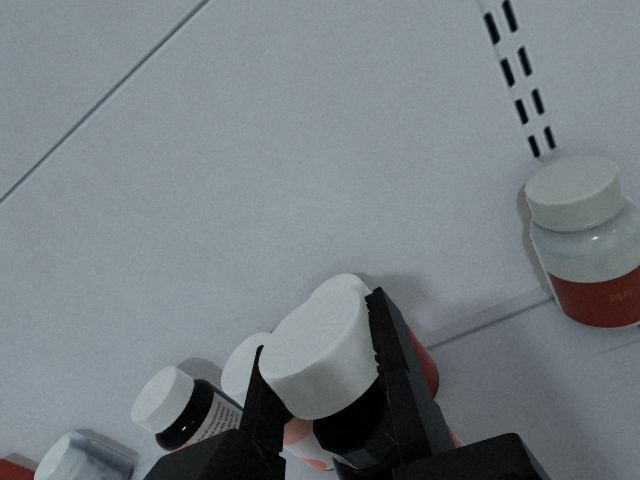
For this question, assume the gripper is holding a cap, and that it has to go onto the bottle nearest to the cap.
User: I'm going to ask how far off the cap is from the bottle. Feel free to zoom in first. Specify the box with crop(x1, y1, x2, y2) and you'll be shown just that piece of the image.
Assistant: crop(230, 210, 500, 480)
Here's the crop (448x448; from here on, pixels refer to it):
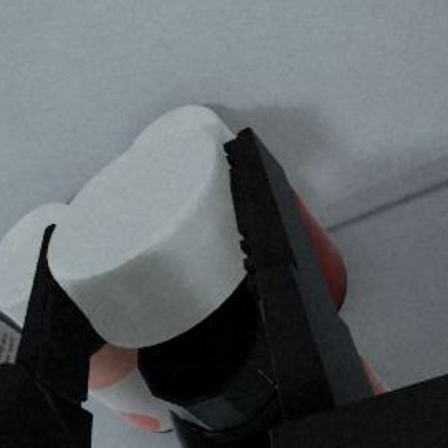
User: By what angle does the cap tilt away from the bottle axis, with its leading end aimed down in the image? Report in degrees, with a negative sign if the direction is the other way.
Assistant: +7
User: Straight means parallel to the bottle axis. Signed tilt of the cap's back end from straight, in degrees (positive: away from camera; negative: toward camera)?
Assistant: +10°
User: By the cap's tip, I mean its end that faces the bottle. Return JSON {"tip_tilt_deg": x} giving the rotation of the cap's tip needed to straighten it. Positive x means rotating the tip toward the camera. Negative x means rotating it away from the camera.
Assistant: {"tip_tilt_deg": -10}
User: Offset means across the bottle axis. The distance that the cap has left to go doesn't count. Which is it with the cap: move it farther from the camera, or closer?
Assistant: Move it farther from the camera, 16 mm.
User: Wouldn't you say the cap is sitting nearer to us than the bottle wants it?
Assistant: Yes
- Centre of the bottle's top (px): [196, 325]
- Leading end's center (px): [174, 254]
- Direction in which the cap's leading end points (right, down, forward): [0.56, 0.79, 0.25]
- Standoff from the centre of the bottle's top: 38 mm
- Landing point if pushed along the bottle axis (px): [253, 331]
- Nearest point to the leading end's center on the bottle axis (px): [117, 254]
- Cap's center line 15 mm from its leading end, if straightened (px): [138, 218]
